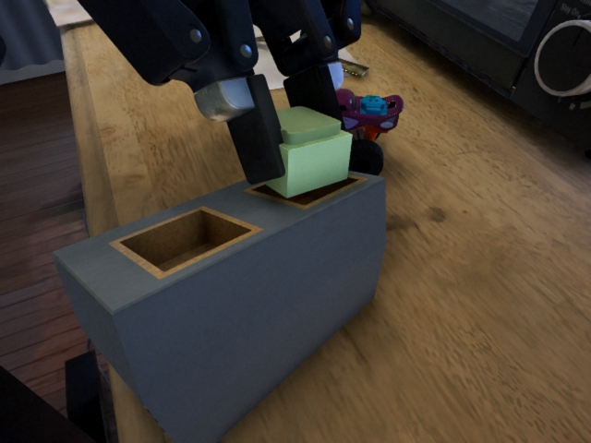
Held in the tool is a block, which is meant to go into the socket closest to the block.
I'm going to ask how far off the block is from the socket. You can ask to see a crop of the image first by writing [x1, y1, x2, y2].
[170, 80, 420, 330]
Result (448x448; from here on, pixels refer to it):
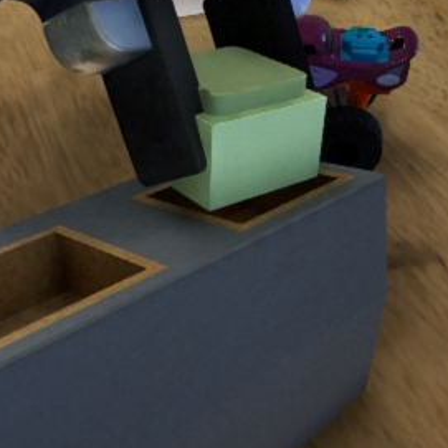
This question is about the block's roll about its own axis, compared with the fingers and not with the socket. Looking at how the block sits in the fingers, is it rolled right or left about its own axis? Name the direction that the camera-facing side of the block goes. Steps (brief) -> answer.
Across its leading end, its midline runs from (166, 184) to (273, 153)
Square in the fingers, that would run from (173, 188) to (266, 150)
So it's rolled about 9° left
Answer: Left
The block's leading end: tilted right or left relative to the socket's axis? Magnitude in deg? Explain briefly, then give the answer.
Leading end at (222, 168)
20 mm back along its center line: (226, 85)
If it were straight, that would be at (212, 82)
The difference has a component of 13.2 px right
At about 4.51 px/mm, that's 13.2 / 4.51 = 2.9 mm
Its back end leans asin(2.9 / 20) = 8° that way, so its leading end points left
Answer: 8° left
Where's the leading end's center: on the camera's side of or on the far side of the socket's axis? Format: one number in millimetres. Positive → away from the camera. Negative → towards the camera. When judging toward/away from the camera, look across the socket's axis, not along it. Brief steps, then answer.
Leading end at (222, 168), socket at (241, 187)
Gap along the axis ≈ 4.3 mm
Pushed straight in, it lands at (224, 185)
Its miss has a component of 3.7 px away from the camera
Scale that way ≈ 1.41 px/mm
Offset = 3.7 / 1.41 = 2.6 mm
Answer: 2.6
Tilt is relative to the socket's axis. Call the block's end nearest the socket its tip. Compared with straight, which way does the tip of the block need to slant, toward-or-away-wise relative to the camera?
Toward the camera
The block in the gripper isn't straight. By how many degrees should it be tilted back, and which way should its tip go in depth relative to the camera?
7°, tip toward the camera
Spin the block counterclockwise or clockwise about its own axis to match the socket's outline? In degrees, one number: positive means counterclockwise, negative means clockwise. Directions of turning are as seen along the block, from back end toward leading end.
6
